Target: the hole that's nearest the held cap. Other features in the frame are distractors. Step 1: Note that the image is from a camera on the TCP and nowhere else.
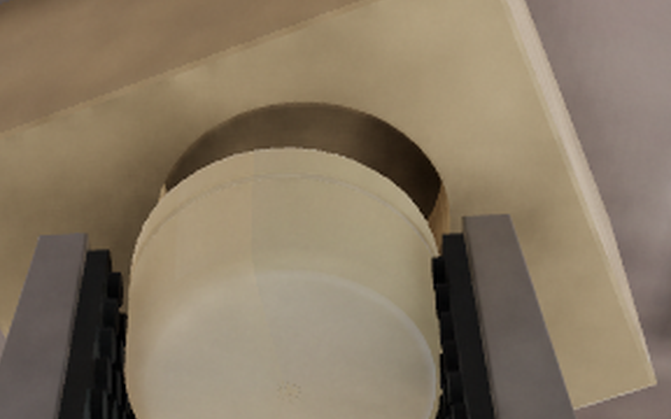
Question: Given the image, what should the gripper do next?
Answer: Shift the held cap 1.8 mm right and 2.5 mm away from the camera. Then push it straight in.
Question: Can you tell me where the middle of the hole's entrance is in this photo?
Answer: [303, 227]
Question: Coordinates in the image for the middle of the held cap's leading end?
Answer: [286, 272]
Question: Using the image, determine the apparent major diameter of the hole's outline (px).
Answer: 294 px
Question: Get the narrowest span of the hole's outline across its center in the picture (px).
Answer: 238 px
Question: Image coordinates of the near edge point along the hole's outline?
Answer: [304, 101]
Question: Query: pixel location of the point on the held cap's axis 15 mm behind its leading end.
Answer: [286, 374]
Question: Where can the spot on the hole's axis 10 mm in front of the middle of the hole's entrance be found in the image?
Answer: [304, 286]
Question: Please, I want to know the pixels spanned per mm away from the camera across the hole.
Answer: 7.7
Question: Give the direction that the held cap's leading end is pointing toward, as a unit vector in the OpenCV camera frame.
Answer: [-0.03, -0.52, 0.85]
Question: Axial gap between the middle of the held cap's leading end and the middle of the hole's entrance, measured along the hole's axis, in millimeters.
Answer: 11.0 mm
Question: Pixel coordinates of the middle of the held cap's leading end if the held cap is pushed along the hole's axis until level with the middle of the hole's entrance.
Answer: [287, 208]
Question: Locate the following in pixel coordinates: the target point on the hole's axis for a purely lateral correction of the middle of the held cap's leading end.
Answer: [304, 292]
